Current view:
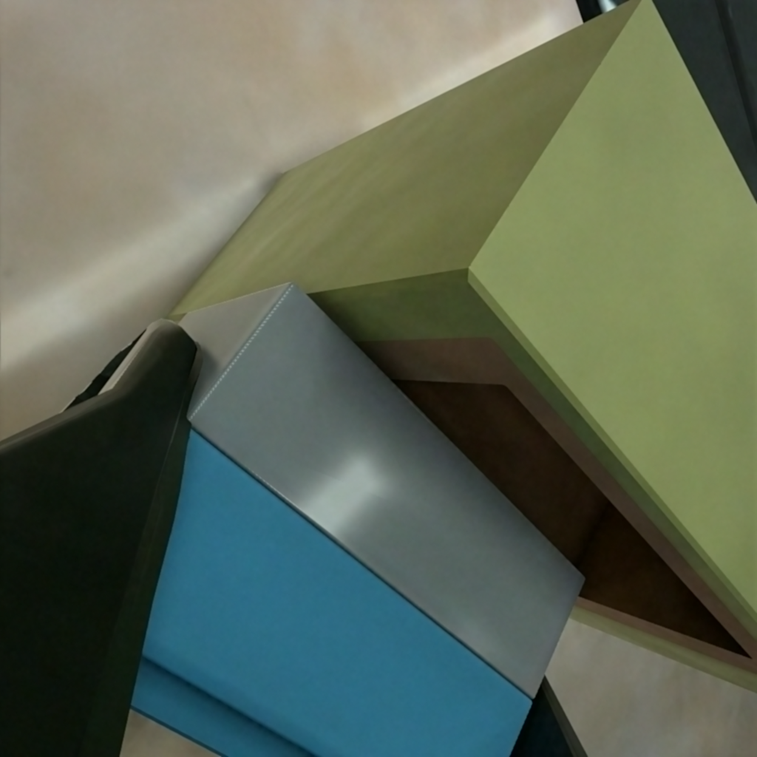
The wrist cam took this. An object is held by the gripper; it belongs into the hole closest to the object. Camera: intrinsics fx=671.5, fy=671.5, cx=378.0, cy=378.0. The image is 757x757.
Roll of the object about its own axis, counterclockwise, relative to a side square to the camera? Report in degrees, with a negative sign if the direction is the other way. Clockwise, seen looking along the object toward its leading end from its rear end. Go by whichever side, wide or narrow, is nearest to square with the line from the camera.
-33
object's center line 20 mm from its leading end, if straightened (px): (315, 565)
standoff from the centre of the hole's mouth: 3.2 mm
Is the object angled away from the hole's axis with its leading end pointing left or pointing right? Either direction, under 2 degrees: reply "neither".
neither
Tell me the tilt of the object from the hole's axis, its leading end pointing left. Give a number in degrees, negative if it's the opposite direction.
1
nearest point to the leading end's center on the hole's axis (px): (535, 538)
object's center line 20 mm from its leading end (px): (316, 565)
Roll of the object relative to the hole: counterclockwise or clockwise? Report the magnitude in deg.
1 degree counterclockwise
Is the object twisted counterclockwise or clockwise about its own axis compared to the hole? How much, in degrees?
1 degree counterclockwise
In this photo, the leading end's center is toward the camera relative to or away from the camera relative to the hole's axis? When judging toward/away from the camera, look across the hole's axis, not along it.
toward
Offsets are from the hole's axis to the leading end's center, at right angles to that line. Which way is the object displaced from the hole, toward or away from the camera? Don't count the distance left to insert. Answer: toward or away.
toward
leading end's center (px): (389, 446)
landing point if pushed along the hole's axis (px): (400, 429)
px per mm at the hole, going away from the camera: 2.1
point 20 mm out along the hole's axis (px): (480, 645)
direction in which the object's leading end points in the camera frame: [0.50, -0.77, 0.39]
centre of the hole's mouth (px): (544, 519)
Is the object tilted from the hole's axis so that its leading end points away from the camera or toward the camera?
away
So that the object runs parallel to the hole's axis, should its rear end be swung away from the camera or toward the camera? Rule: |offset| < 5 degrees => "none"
none
